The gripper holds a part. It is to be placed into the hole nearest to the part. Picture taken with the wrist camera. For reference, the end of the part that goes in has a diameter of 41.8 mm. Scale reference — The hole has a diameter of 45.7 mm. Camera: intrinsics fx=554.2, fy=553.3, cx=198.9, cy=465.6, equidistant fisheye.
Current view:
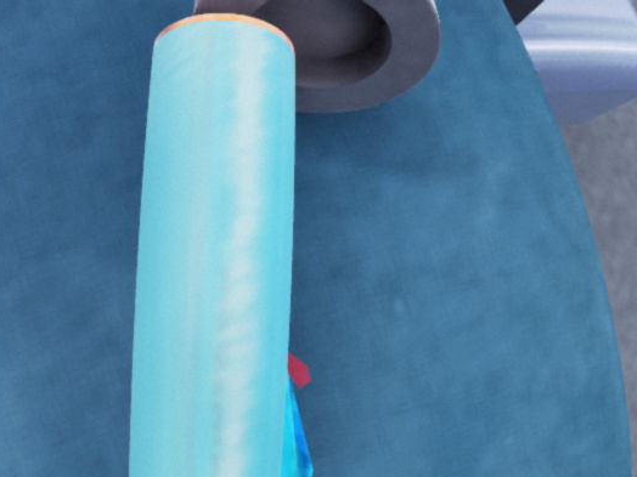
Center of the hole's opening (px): (317, 43)
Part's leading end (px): (224, 50)
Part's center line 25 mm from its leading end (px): (221, 119)
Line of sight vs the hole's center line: 44°
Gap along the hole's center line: 7 mm
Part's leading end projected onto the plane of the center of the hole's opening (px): (224, 36)
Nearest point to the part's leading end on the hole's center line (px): (318, 57)

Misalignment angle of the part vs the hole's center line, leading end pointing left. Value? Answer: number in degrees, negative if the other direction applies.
-1

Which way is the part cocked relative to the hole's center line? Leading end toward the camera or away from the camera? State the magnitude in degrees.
12° toward

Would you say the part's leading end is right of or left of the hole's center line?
Left

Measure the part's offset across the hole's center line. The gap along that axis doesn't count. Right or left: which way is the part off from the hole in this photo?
It's off to the left.
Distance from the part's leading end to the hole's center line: 28 mm
